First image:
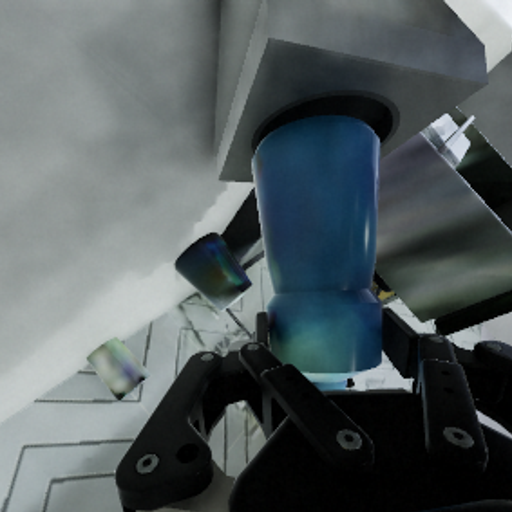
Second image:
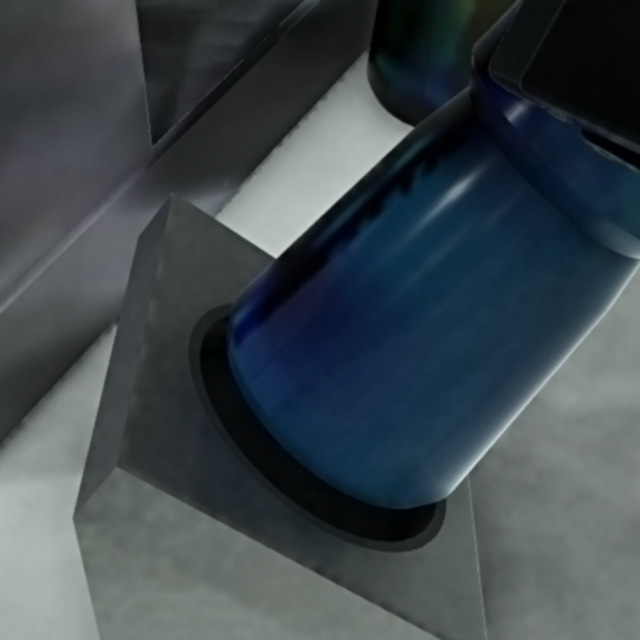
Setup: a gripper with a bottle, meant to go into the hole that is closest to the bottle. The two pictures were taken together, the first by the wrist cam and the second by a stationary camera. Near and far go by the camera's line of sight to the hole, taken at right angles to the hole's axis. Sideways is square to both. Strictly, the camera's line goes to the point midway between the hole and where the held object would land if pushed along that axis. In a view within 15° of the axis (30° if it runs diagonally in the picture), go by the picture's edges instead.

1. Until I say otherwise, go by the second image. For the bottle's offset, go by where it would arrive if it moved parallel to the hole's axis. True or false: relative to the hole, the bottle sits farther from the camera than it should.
True
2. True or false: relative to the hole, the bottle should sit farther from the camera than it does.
False
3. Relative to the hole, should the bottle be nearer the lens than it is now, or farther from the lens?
Nearer
